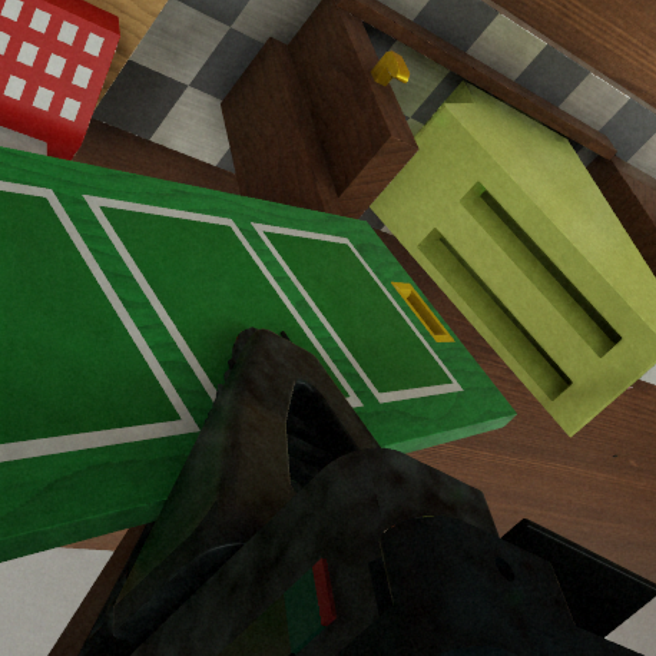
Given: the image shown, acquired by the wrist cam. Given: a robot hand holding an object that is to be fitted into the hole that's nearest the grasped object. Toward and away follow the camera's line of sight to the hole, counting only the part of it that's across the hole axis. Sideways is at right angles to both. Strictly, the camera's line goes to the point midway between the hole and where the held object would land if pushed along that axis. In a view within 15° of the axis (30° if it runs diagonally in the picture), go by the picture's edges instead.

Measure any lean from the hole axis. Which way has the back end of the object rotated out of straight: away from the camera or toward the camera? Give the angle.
Toward the camera, 6°
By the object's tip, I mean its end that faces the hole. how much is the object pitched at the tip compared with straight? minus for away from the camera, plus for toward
-6°
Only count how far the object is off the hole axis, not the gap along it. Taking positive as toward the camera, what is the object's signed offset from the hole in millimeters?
-1.6 mm
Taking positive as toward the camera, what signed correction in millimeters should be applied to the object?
+1.6 mm
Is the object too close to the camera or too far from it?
Too far
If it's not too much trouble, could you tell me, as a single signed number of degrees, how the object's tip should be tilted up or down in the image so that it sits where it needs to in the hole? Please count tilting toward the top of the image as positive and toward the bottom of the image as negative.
+12°
